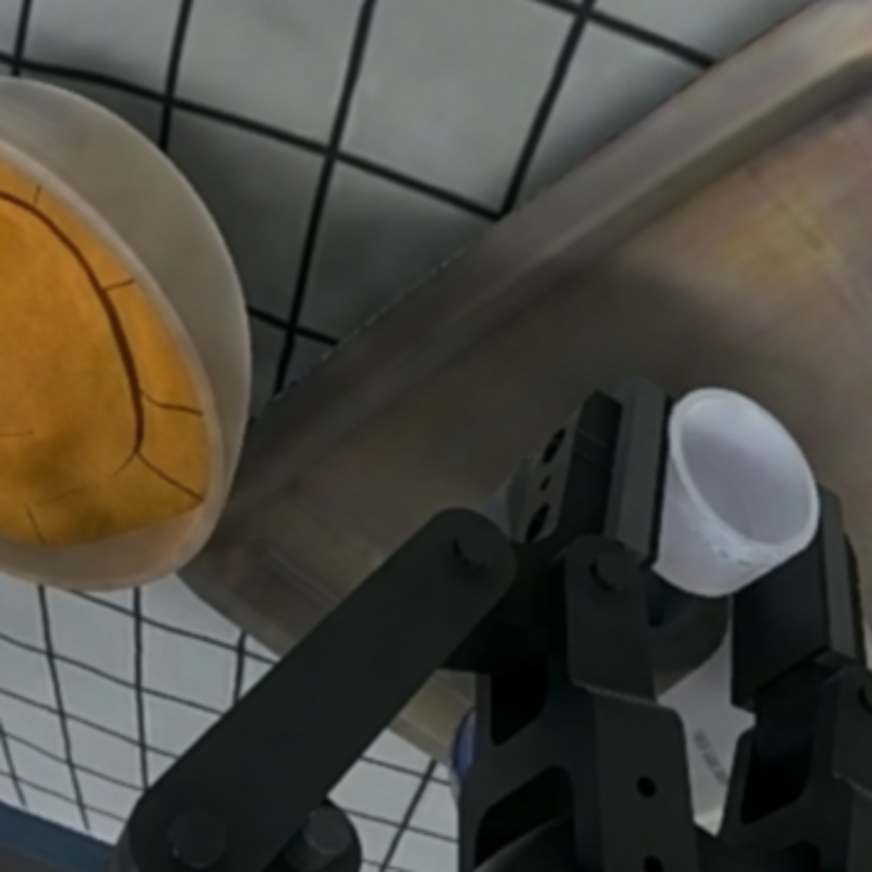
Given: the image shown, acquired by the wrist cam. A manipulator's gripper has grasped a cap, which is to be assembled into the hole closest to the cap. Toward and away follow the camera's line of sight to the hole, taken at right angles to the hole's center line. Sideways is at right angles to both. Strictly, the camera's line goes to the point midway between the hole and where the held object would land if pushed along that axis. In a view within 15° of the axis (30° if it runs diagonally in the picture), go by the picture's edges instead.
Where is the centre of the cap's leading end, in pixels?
(686, 516)
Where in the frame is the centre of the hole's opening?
(625, 550)
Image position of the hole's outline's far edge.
(663, 516)
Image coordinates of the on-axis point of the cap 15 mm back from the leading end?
(741, 474)
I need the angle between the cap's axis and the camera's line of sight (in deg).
48°
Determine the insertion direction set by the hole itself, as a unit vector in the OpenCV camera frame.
[-0.60, 0.59, 0.54]
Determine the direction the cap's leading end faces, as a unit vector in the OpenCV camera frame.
[-0.60, 0.49, 0.63]
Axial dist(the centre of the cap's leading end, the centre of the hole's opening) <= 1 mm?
no
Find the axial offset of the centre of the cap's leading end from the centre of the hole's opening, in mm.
16.5 mm
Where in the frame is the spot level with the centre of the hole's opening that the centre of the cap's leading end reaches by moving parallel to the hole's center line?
(630, 567)
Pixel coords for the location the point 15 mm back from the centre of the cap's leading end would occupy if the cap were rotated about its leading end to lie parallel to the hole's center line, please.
(741, 465)
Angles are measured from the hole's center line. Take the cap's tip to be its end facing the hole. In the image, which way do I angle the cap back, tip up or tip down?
Tip down
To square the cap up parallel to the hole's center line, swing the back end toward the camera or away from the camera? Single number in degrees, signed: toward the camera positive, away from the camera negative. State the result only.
-6
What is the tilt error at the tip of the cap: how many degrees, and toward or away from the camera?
6° away from the camera
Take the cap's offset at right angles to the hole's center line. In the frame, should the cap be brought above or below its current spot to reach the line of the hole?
Above
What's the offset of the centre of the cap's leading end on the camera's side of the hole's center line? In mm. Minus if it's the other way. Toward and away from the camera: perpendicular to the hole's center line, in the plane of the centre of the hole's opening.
+2.0
